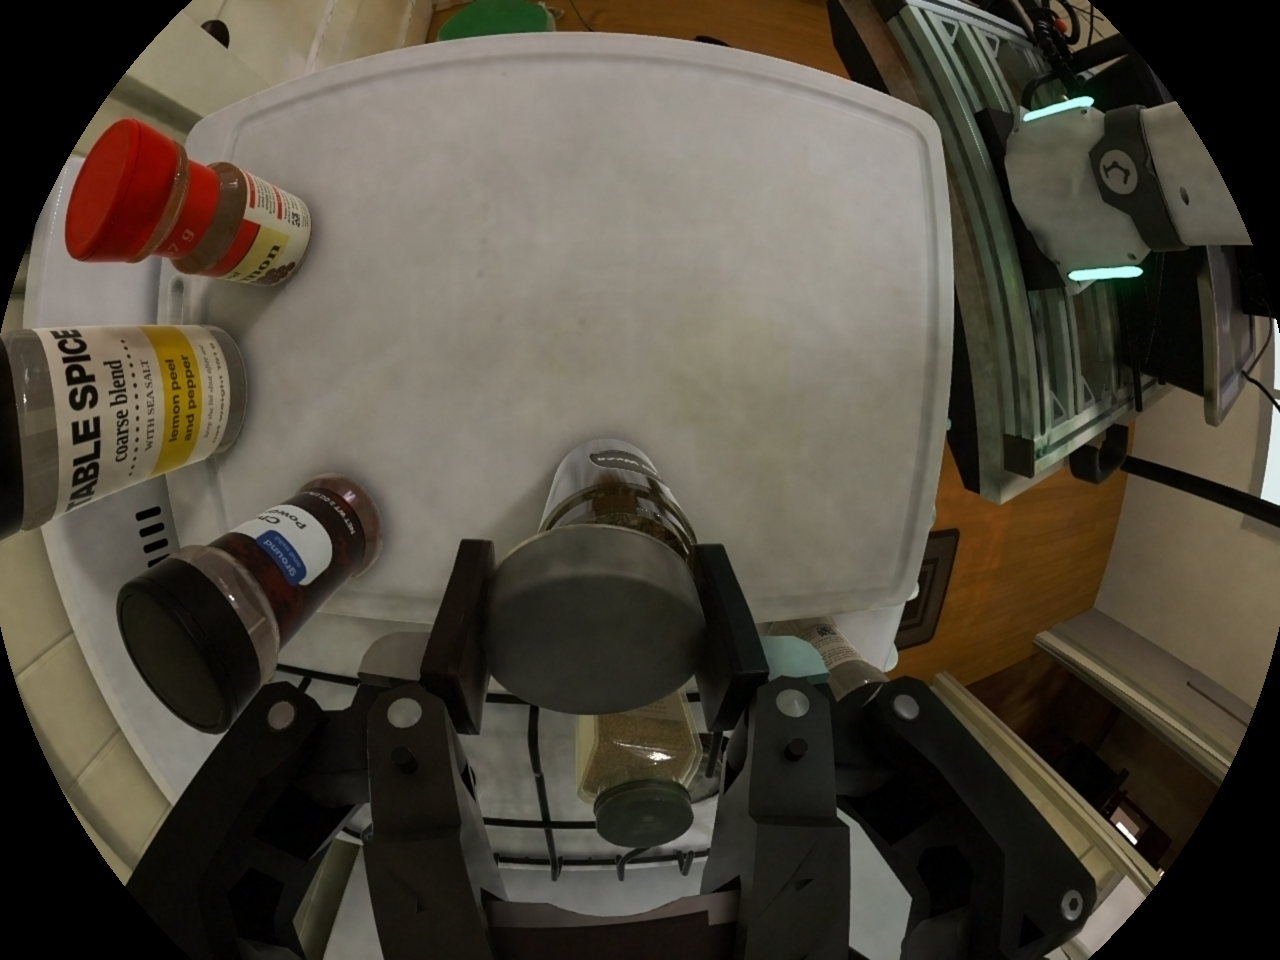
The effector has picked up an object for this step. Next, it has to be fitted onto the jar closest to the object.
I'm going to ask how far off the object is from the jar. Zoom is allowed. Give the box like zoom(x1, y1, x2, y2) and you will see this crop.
zoom(340, 370, 770, 800)
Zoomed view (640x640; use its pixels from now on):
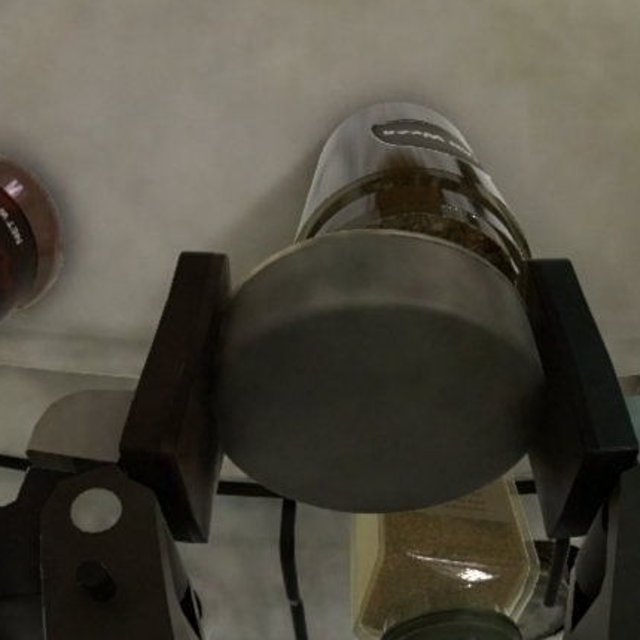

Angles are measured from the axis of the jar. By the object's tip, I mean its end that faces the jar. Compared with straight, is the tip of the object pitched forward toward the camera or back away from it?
The tip is pitched forward toward the camera.

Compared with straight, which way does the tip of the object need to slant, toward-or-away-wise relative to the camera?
Away from the camera

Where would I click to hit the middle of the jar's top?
(416, 322)

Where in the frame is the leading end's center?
(375, 355)

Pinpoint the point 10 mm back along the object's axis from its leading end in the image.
(377, 409)

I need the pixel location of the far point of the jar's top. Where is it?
(424, 423)

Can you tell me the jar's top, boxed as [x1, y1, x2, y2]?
[293, 204, 537, 421]

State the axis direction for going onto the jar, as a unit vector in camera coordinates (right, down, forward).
[-0.11, -0.24, 0.96]

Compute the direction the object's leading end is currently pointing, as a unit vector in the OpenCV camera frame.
[-0.10, -0.49, 0.86]

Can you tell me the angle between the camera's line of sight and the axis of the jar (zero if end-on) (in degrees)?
28

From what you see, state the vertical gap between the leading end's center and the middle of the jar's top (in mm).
10.1

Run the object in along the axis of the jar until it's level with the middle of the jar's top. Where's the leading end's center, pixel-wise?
(374, 323)
